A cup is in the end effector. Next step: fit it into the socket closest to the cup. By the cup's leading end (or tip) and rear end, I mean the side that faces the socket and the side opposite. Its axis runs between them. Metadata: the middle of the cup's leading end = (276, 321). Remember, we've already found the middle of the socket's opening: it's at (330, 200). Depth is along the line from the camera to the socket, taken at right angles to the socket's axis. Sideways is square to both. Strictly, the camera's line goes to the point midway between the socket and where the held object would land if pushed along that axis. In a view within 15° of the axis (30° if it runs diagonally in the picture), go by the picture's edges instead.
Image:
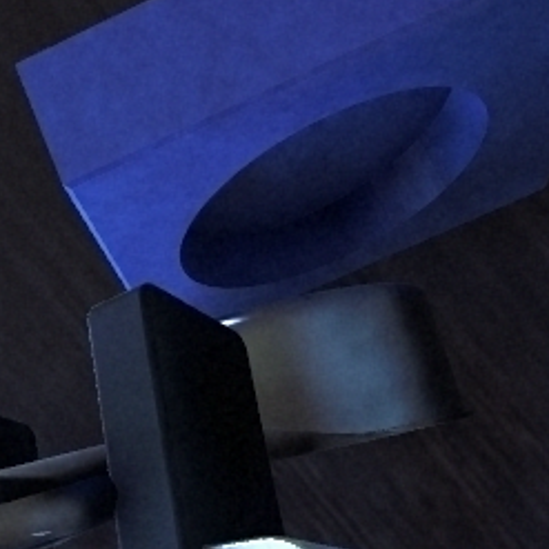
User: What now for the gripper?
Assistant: Tilt the cup's rear end 12.0 degrees to the right and 10.0 degrees toward the viewer, pivoting on its leading end. Shift the cup 17.4 mm to the right and 11.6 mm toward the viewer. Then push it straight in.

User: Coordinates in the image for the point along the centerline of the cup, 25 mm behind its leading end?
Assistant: (306, 454)

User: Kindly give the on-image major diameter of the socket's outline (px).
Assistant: 342 px

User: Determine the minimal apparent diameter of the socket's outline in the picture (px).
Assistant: 132 px

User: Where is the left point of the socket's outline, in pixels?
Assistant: (186, 274)

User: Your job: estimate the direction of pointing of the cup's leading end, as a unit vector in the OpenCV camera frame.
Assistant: [-0.21, -0.98, 0.07]

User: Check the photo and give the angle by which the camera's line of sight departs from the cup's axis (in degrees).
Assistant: 82.5 degrees

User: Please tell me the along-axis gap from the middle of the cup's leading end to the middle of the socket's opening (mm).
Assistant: 11.5 mm

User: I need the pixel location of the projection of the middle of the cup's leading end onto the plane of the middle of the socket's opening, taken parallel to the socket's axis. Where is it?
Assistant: (252, 268)

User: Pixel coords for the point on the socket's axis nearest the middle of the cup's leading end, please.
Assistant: (358, 257)
